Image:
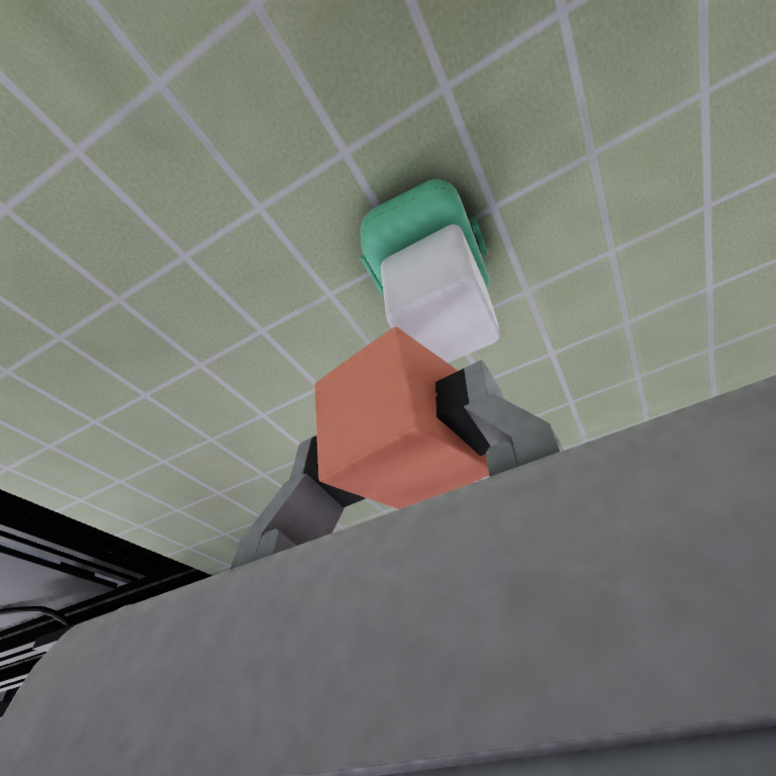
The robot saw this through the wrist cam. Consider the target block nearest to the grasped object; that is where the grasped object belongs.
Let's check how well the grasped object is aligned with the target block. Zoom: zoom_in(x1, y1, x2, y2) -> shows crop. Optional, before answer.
zoom_in(160, 120, 570, 530)
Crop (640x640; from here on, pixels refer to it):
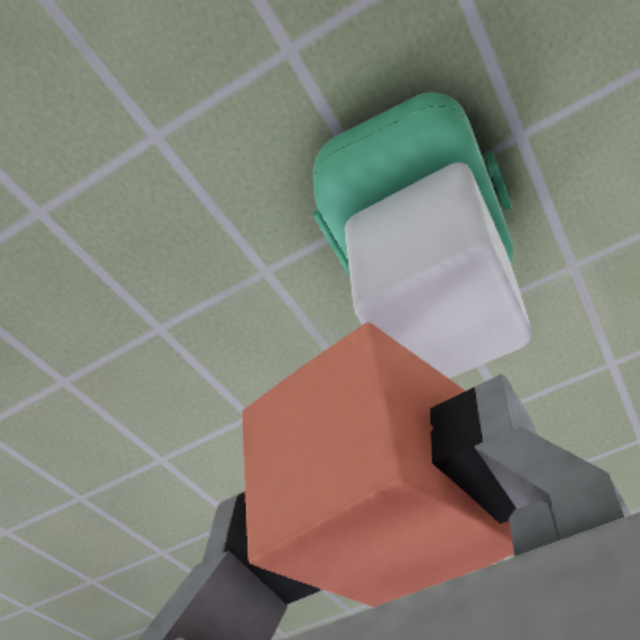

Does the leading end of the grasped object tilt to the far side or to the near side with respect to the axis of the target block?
Near side

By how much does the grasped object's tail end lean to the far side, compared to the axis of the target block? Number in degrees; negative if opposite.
5.4

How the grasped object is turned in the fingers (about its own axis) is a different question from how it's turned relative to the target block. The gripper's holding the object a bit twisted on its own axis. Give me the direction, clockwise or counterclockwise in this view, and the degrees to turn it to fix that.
Clockwise, 11.7°

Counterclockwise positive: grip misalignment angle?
+11.7°

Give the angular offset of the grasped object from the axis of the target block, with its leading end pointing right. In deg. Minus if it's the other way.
-0.3

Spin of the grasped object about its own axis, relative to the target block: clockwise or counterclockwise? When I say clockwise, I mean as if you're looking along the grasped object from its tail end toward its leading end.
Counterclockwise

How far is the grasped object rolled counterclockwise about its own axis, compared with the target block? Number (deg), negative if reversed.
15.8
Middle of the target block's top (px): (444, 327)
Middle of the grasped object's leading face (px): (363, 406)
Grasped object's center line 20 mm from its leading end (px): (375, 490)
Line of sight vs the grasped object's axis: 51.1°
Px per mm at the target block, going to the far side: 3.4

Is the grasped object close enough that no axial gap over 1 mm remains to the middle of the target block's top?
No
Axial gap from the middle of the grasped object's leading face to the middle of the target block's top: 22.5 mm
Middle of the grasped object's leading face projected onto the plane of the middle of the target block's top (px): (354, 334)
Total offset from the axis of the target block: 20.2 mm
